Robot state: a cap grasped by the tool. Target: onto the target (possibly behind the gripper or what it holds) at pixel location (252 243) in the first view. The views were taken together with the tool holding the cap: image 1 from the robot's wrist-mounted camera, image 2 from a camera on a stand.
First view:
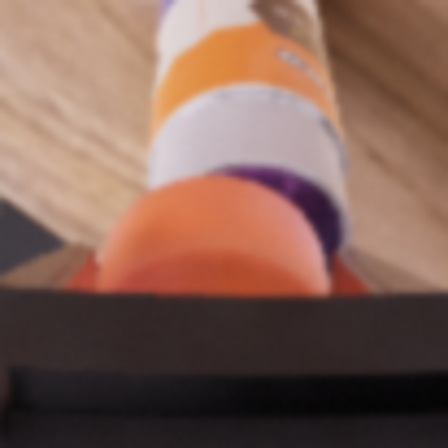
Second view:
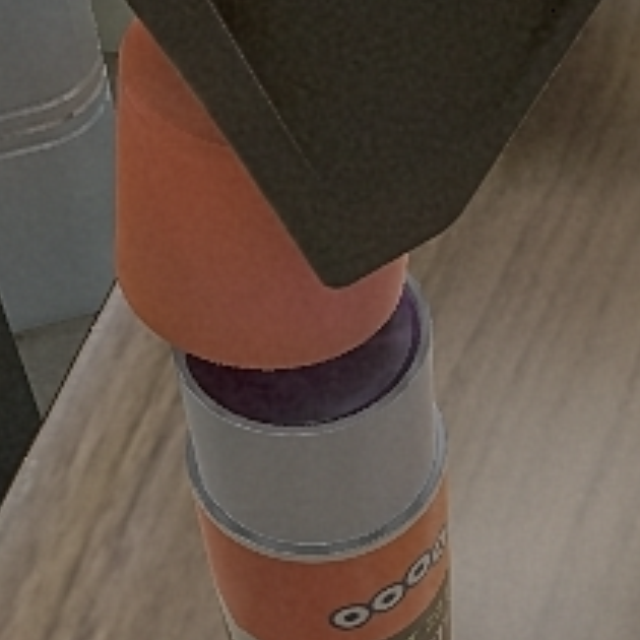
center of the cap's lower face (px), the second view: (259, 262)
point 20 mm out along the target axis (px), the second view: (280, 179)
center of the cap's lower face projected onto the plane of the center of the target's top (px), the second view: (264, 296)
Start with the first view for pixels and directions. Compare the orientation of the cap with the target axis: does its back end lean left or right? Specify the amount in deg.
0.0°
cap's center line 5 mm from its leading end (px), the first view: (211, 291)
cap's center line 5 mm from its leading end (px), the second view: (262, 223)
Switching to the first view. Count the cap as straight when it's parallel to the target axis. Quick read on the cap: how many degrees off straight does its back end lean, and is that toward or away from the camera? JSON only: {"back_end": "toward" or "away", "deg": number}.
{"back_end": "toward", "deg": 9.9}
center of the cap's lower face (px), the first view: (211, 275)
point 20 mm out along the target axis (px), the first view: (258, 333)
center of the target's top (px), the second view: (299, 327)
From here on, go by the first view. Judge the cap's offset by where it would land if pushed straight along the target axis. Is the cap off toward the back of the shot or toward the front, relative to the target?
Toward the back
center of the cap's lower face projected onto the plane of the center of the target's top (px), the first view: (211, 253)
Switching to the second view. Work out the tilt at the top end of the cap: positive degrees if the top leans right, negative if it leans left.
+9.4°
